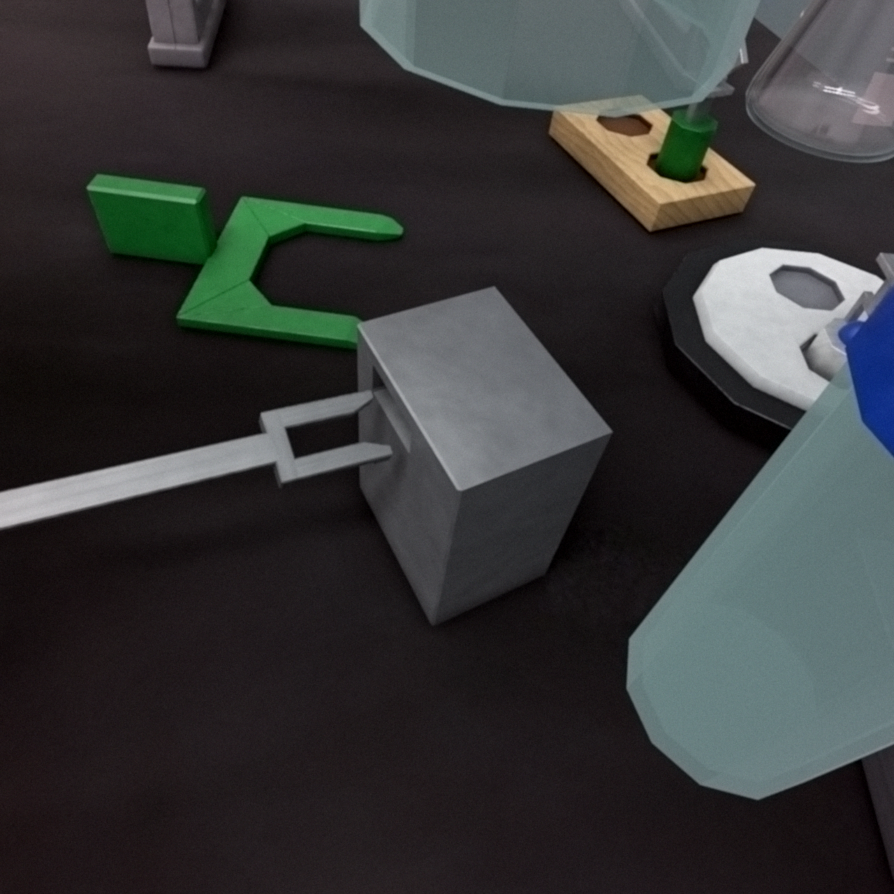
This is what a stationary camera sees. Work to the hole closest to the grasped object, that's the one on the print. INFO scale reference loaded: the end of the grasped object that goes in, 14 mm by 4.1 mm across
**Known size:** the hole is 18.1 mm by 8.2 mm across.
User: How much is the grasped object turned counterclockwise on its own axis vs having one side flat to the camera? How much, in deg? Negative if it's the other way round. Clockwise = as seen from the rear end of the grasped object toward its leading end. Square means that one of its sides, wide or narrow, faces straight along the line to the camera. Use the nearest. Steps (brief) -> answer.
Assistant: Across its leading end, its midline runs from (369, 392) to (391, 457)
Square to the camera, that would run from (372, 390) to (388, 459)
So it's rolled about 16° counterclockwise
Answer: 16

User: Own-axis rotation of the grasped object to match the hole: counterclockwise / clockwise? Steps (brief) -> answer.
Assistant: Across its leading end, its midline runs from (369, 392) to (391, 457)
Matched to the hole, that would run from (367, 399) to (394, 451)
So it's rolled about 22° clockwise
Answer: counterclockwise

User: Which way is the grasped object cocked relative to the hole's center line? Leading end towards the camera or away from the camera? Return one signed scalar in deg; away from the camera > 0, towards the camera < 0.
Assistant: 4
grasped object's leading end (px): (380, 424)
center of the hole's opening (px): (390, 408)
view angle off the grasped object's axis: 70°
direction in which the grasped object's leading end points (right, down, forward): [0.88, -0.23, 0.42]
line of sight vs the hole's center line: 73°
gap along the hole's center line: 3.2 mm
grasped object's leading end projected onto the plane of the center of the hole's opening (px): (395, 419)
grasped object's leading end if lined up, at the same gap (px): (376, 413)
